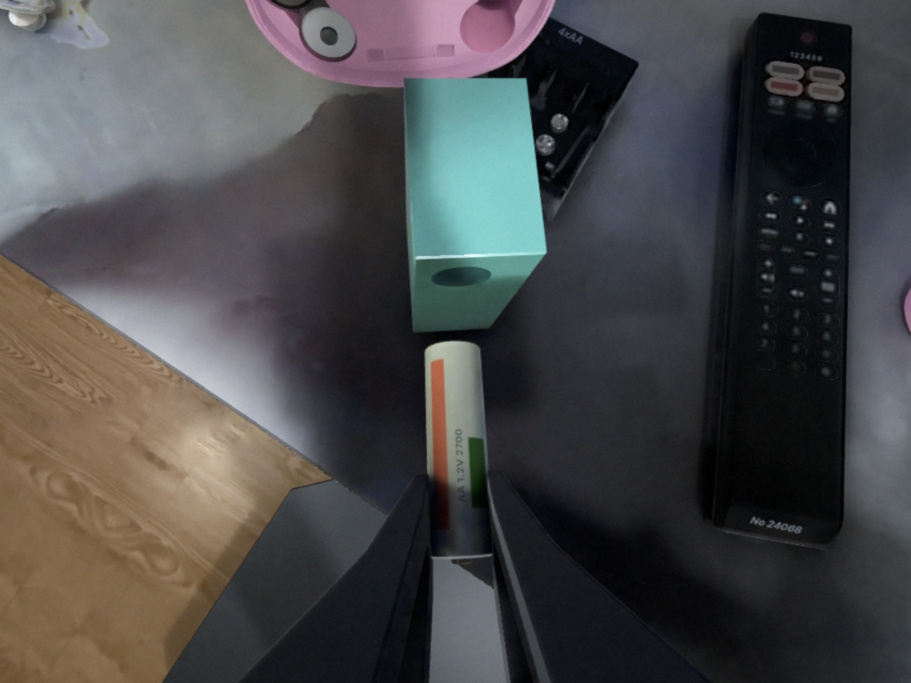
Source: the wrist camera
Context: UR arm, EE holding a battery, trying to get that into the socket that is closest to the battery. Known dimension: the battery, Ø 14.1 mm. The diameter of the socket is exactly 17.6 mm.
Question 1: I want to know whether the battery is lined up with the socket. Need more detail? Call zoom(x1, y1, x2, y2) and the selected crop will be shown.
zoom(230, 160, 650, 580)
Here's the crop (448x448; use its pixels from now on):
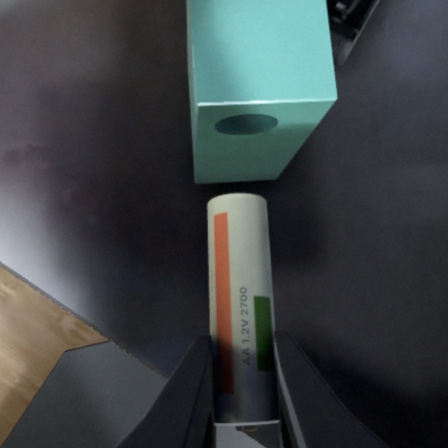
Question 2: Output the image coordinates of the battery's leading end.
(236, 201)
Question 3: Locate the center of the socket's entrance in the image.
(246, 125)
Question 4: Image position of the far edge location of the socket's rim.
(246, 134)
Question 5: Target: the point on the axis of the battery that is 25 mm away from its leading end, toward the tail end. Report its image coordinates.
(241, 306)
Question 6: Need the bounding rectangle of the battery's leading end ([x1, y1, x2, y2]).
[207, 190, 266, 211]
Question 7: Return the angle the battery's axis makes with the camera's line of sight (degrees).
69°
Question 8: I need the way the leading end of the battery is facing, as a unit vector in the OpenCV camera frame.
[-0.04, -0.93, 0.37]
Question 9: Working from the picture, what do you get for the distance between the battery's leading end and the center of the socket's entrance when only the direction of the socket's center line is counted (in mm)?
23 mm
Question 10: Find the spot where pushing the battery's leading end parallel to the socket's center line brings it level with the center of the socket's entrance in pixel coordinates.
(229, 110)
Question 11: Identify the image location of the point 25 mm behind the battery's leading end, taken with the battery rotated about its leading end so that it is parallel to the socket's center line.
(244, 307)
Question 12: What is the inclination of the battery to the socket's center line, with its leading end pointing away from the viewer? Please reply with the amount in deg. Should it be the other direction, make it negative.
11
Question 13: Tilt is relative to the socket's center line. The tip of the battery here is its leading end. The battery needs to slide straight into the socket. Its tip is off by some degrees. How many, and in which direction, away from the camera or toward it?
11 degrees, away from the camera.
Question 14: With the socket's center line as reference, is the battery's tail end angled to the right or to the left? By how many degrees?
Left, 1°
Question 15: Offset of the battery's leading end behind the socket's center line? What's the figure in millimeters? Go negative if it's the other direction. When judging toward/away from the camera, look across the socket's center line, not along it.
-12
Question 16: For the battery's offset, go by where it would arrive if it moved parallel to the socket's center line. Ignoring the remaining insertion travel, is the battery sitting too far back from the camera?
No.
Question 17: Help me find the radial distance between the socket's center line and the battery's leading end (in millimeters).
13 mm
